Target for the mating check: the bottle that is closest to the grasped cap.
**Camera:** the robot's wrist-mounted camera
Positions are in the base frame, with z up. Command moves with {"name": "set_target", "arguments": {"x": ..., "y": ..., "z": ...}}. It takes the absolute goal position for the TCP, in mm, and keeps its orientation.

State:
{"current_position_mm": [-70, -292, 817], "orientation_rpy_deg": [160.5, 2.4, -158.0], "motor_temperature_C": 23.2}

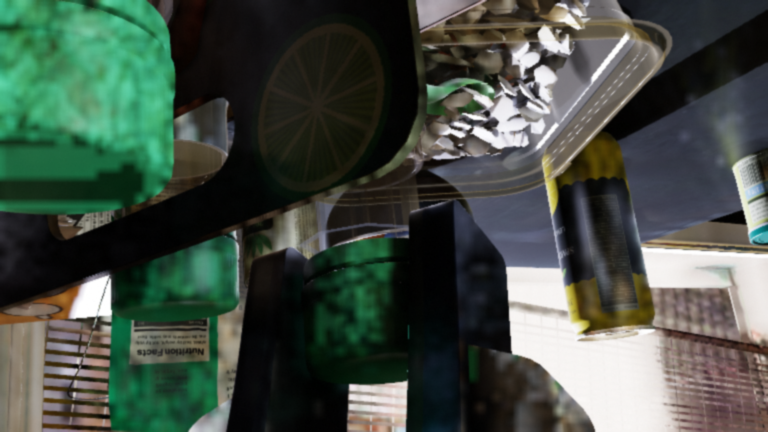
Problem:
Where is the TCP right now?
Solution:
[-70, -292, 817]
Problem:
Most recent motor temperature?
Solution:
23.2 C
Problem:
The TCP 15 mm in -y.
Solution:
{"name": "set_target", "arguments": {"x": -70, "y": -307, "z": 817}}
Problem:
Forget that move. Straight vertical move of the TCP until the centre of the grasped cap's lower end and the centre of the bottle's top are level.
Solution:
{"name": "set_target", "arguments": {"x": -70, "y": -292, "z": 813}}
